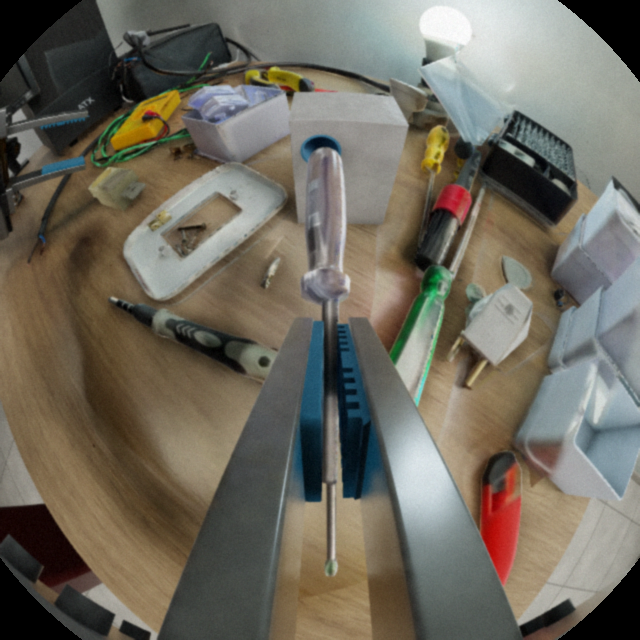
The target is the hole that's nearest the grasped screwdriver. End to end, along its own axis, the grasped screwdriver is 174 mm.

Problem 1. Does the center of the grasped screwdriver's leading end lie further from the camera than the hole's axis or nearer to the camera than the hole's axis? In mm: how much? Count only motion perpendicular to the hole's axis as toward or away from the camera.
4.3 mm nearer

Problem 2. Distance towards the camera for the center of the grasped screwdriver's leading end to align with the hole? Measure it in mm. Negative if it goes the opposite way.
-4.3

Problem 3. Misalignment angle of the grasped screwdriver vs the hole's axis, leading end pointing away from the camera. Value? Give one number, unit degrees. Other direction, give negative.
0

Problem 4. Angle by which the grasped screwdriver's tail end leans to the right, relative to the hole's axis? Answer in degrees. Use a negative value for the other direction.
0

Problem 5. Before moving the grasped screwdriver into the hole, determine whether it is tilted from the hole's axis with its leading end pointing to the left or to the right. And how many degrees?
0°

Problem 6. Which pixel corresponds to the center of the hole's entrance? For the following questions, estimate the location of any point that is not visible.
(320, 151)

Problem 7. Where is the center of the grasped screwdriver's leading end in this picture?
(324, 157)

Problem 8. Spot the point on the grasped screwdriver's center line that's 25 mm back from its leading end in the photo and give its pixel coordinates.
(325, 188)

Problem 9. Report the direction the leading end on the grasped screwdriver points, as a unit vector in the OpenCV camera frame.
[0.00, -0.93, 0.36]

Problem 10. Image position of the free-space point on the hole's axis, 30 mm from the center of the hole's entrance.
(321, 184)

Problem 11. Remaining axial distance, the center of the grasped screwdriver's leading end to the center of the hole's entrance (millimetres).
12.4 mm

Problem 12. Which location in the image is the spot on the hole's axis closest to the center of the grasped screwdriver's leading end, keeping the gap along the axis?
(321, 163)

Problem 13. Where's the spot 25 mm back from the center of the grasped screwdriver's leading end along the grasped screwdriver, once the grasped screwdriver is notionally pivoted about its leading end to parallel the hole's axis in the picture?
(325, 187)

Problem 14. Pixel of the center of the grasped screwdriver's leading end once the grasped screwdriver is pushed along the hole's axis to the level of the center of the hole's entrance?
(324, 145)

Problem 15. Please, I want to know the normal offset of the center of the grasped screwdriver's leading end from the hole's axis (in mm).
4.7
